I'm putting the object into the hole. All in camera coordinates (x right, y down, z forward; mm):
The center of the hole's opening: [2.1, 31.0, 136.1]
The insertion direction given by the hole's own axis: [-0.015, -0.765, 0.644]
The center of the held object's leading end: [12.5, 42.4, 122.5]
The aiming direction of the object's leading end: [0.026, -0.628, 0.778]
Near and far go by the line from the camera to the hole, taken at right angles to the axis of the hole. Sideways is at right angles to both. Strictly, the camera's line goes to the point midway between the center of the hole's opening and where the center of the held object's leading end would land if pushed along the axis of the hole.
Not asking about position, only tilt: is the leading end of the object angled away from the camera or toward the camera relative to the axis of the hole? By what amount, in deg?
away, 11 degrees
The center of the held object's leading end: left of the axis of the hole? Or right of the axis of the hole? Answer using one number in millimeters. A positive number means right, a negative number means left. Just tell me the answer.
10.3
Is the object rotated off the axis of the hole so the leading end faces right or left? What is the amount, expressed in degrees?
right, 2 degrees
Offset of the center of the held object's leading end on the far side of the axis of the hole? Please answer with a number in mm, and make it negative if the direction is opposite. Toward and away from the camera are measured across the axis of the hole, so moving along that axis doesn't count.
-2.4
